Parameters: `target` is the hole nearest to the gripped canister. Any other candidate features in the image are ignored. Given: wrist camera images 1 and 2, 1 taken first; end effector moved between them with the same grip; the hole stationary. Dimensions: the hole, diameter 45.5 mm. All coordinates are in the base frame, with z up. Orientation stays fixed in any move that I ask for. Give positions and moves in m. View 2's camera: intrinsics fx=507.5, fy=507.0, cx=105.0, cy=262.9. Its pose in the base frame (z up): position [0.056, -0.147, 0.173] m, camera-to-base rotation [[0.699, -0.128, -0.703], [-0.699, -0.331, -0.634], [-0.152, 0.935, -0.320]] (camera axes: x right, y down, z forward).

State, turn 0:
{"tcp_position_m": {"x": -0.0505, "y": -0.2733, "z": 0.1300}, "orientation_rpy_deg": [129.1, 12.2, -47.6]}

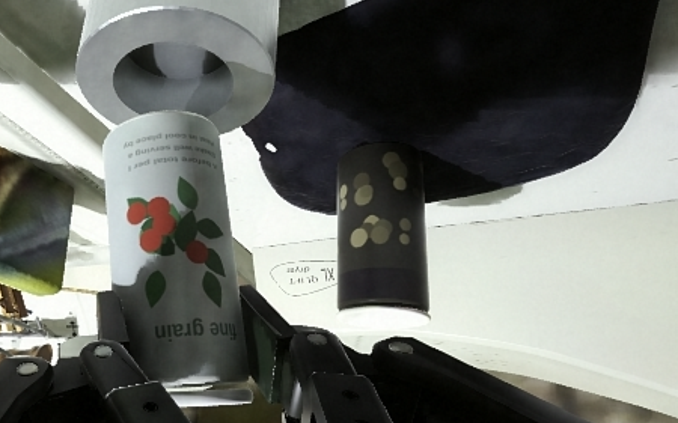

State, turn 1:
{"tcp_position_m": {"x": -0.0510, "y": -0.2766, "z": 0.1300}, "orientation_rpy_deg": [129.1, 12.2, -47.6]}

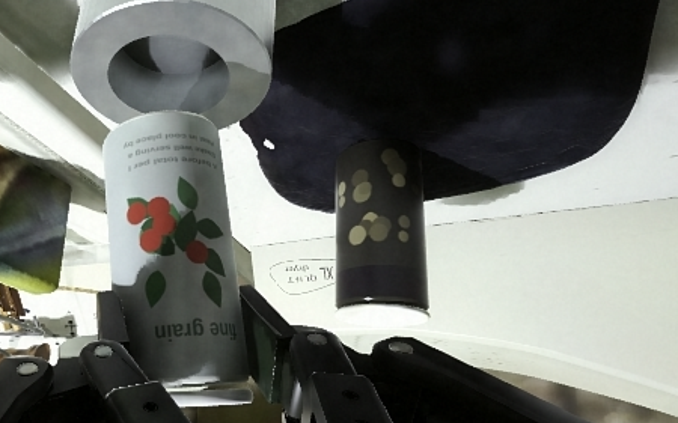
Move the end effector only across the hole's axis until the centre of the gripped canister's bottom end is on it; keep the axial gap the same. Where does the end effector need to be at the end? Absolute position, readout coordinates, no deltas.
{"x": -0.0509, "y": -0.2761, "z": 0.1300}

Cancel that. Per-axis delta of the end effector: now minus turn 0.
{"x": -0.0005, "y": -0.0033, "z": 0.0000}

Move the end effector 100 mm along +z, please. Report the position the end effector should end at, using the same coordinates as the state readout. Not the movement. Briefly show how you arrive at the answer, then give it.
Now at {"x": -0.0510, "y": -0.2766, "z": 0.1300}
Move by {"x": 0.0000, "y": 0.0000, "z": 0.1000}
x: -0.0510 + 0.0000 = -0.0510
y: -0.2766 + 0.0000 = -0.2766
z: 0.1300 + 0.1000 = 0.2300
=> {"x": -0.0510, "y": -0.2766, "z": 0.2300}
